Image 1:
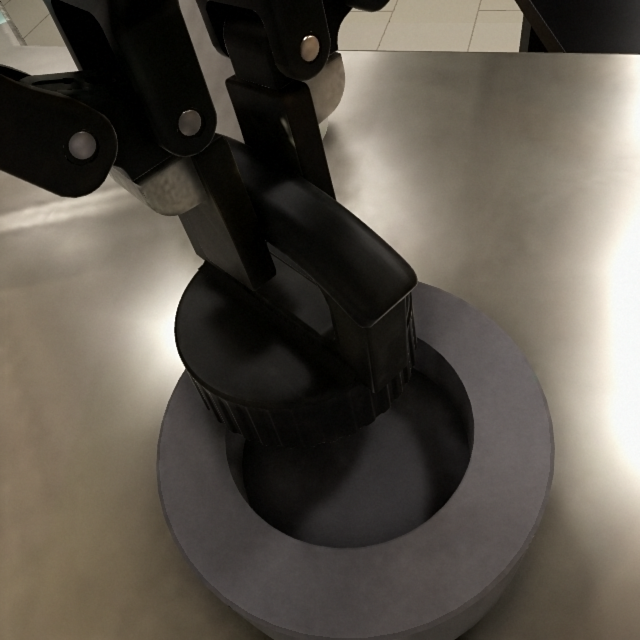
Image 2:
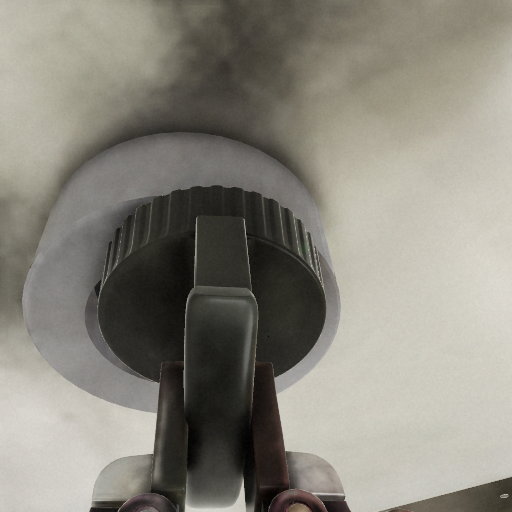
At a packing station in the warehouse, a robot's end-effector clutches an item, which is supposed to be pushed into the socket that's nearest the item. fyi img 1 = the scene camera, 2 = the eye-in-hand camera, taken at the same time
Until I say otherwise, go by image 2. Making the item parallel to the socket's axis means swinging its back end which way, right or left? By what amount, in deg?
1° left
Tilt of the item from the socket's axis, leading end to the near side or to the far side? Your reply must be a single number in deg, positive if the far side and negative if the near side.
1
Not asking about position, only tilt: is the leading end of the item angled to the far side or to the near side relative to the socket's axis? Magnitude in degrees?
1° to the far side
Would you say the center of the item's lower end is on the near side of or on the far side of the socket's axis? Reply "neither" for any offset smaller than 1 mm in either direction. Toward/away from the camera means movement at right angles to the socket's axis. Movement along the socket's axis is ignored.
Near side
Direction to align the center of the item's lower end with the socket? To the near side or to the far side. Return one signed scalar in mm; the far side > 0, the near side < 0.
27
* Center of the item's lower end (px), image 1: (303, 347)
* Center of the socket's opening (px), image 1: (346, 421)
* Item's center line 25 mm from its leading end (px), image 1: (288, 295)
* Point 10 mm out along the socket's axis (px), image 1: (342, 404)
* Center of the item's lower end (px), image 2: (213, 274)
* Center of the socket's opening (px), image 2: (185, 325)
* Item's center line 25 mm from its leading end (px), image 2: (214, 330)
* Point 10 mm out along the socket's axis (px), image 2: (184, 347)
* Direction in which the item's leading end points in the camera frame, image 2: [-0.07, -0.63, 0.77]
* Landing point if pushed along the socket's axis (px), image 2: (213, 270)
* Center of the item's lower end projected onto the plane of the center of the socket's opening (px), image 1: (304, 350)
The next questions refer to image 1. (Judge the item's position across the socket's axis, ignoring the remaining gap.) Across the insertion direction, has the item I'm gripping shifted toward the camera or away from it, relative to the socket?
It has shifted away from the camera.
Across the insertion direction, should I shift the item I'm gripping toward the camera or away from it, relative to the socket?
I should shift it toward the camera.
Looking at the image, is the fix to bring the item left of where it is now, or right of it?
The fix is to bring it right.
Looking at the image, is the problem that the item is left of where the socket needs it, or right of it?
It's left of it.
